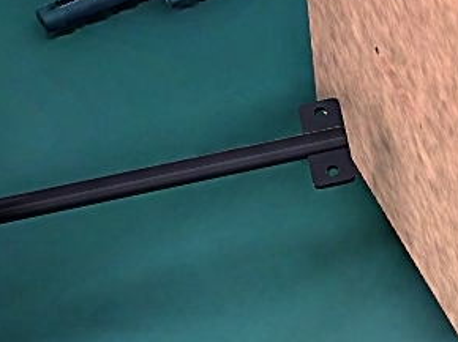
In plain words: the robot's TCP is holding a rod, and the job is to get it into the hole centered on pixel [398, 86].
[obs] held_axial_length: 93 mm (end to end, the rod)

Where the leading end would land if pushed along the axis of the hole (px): (395, 120)
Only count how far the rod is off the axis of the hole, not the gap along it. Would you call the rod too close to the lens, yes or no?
No
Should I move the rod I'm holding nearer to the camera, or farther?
I should move it nearer.
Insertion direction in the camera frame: [0.87, -0.34, 0.36]
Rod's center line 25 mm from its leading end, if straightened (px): (210, 185)
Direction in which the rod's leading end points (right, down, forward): [0.97, -0.22, 0.13]
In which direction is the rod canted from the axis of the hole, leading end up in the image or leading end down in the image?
Down
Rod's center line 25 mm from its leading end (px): (204, 167)
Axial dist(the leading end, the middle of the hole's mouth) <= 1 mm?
No
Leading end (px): (347, 137)
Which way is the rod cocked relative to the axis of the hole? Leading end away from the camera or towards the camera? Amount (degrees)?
13.8 degrees towards
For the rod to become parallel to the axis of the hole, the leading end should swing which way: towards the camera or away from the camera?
Away
